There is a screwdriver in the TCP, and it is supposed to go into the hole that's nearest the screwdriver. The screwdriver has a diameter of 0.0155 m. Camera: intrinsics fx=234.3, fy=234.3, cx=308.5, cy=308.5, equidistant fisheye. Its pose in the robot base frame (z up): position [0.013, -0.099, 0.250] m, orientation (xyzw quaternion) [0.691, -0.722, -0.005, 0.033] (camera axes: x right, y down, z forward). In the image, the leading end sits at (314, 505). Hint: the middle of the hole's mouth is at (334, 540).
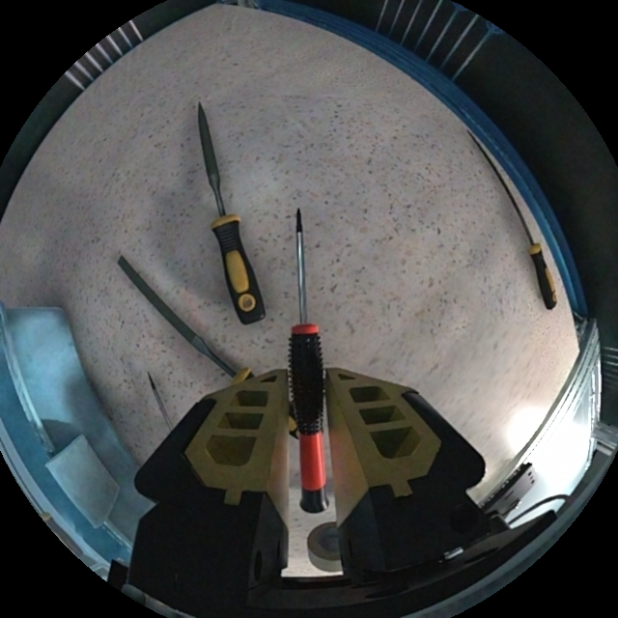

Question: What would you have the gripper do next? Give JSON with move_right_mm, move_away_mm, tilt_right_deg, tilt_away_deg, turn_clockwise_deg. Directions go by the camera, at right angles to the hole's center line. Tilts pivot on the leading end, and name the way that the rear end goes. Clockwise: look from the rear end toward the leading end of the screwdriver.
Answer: {"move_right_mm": 10.4, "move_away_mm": -4.8, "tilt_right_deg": 1, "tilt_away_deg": -4, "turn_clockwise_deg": 0}
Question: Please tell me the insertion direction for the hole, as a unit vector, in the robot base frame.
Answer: [-1.00, 0.00, 0.00]
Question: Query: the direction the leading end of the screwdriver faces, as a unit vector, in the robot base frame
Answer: [-1.00, 0.00, 0.08]
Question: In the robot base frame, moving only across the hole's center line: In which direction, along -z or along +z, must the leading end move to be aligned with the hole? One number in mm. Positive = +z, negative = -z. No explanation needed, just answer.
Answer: 5.6
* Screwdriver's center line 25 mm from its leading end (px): (312, 471)
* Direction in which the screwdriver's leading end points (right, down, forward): [0.05, 1.00, -0.02]
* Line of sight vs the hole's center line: 30.2 degrees
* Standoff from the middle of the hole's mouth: 32.5 mm
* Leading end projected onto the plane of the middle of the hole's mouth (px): (316, 534)
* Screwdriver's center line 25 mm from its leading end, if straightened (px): (312, 473)
